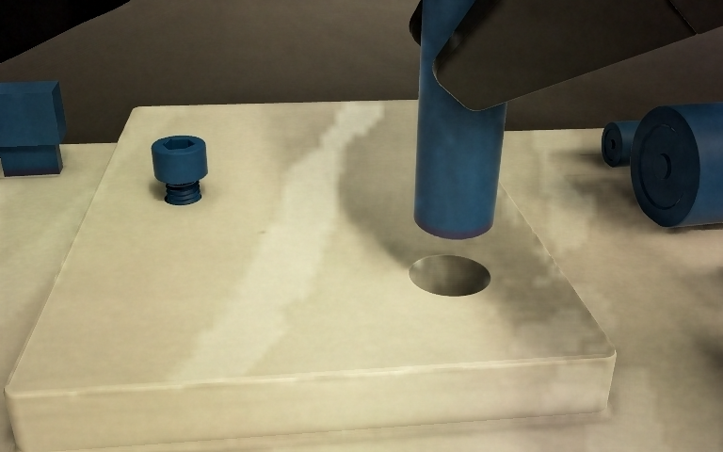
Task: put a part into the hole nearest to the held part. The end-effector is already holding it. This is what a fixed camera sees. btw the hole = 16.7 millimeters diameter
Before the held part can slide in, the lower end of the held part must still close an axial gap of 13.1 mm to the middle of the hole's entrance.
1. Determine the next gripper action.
Swing the part's rear end 6.6° away from the camera, pivoting on its leading end. Then push it straight in.

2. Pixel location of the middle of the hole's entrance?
[449, 274]

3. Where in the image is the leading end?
[453, 218]

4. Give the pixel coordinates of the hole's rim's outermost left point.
[409, 271]

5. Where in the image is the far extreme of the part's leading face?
[455, 198]

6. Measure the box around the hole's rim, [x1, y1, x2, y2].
[409, 254, 489, 295]

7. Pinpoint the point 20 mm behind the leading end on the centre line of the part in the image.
[460, 128]

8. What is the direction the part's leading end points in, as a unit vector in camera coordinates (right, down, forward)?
[0.00, 0.83, 0.55]

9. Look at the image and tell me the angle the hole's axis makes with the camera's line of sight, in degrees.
59.8

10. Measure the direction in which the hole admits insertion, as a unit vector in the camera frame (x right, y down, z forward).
[-0.01, 0.89, 0.45]

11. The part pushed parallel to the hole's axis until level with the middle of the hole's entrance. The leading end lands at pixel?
[449, 275]
